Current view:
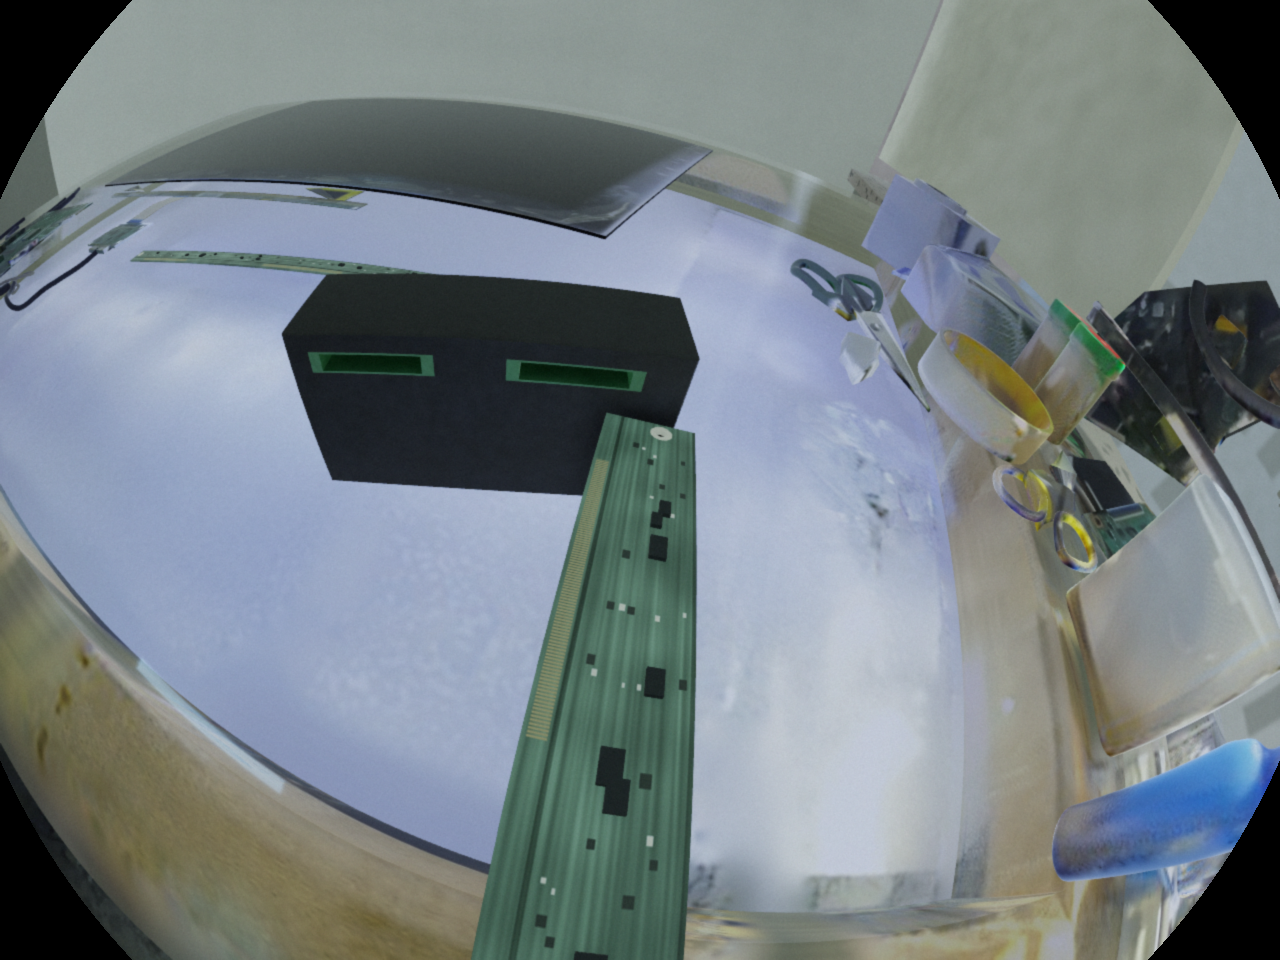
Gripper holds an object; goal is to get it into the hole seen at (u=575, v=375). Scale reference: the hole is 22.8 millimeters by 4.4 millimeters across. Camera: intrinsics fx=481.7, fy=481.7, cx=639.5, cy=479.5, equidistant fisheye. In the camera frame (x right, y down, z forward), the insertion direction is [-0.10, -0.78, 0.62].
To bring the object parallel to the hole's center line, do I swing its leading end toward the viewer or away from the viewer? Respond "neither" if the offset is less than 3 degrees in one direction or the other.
Toward

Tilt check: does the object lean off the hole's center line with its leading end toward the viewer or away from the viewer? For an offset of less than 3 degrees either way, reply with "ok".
Away

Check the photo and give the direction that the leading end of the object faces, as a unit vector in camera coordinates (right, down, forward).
[0.08, -0.60, 0.80]

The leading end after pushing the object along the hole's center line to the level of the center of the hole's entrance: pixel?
[648, 413]

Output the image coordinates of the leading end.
[650, 424]

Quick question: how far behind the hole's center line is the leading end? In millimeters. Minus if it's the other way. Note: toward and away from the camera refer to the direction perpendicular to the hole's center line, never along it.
12.3

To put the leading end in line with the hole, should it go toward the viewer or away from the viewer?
Toward

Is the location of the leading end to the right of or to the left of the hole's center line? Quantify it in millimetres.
14.5 mm right

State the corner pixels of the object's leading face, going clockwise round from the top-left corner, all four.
[606, 412], [695, 433], [693, 437], [605, 416]

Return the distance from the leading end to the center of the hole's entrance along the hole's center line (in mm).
3.6

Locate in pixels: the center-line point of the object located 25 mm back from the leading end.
[640, 498]

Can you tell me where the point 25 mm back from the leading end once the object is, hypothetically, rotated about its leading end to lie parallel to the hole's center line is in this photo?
[665, 522]

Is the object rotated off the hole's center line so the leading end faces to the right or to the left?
Right
